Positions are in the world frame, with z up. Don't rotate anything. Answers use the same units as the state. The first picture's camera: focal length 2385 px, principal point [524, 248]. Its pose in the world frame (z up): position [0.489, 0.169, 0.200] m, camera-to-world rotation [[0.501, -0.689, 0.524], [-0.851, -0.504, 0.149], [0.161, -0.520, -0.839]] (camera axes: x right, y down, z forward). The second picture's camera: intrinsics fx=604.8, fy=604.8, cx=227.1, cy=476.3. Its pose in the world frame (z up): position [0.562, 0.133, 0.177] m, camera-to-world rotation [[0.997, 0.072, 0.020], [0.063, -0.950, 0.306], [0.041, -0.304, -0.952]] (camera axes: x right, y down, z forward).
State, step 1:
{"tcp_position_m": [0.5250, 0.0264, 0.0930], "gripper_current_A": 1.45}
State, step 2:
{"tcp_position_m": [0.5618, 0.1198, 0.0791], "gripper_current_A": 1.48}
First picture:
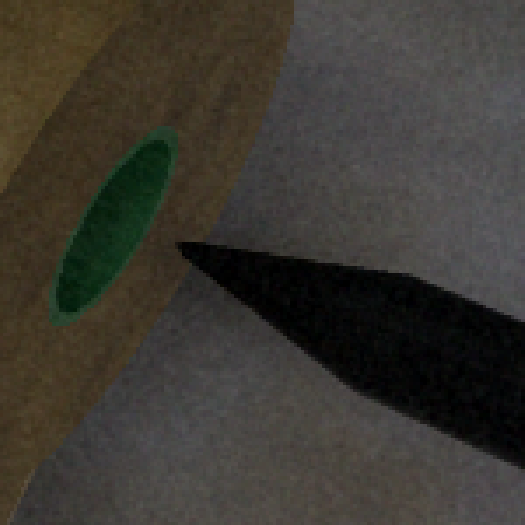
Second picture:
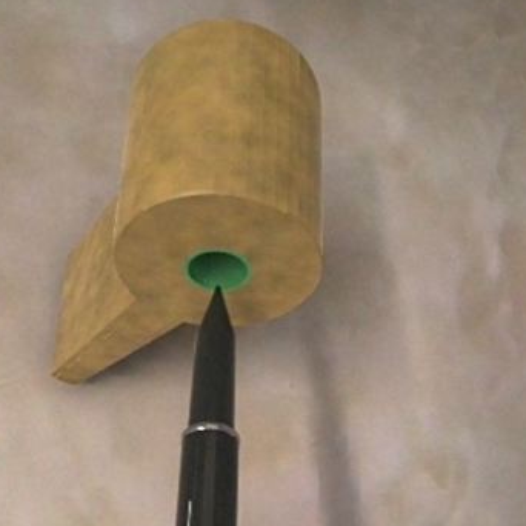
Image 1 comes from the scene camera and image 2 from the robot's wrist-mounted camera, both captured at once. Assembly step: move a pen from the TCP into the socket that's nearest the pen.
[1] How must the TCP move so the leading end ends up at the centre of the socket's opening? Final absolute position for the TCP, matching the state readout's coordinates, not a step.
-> [0.5613, 0.1243, 0.0776]
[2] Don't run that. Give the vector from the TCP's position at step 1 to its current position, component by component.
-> [0.0368, 0.0934, -0.0139]
